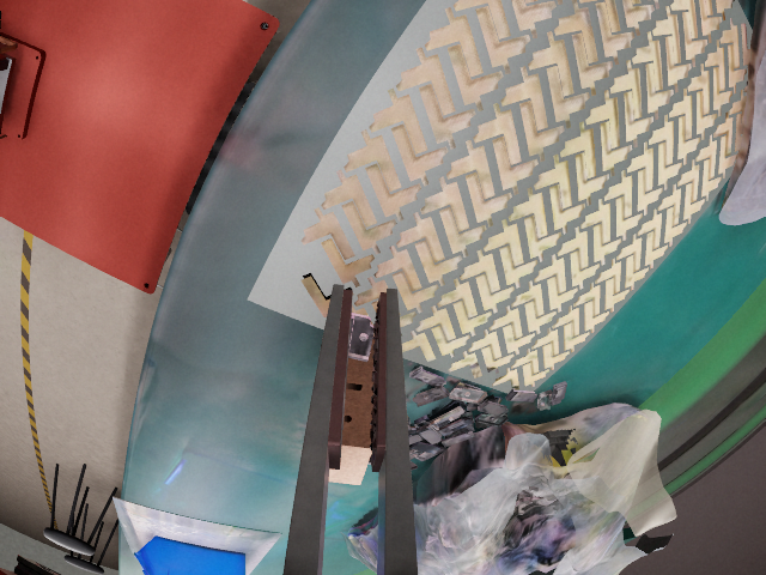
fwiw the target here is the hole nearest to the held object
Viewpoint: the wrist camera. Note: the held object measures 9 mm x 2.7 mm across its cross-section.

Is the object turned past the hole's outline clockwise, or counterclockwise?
clockwise

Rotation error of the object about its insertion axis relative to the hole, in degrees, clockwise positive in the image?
+7

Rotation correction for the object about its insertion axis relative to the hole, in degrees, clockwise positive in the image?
-7

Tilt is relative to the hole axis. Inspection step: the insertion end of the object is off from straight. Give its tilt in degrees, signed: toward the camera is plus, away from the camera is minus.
-4°

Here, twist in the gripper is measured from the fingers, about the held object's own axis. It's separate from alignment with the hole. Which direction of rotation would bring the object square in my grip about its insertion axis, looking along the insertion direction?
Counterclockwise

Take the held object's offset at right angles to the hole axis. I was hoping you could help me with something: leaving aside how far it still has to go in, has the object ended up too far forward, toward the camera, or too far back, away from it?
back
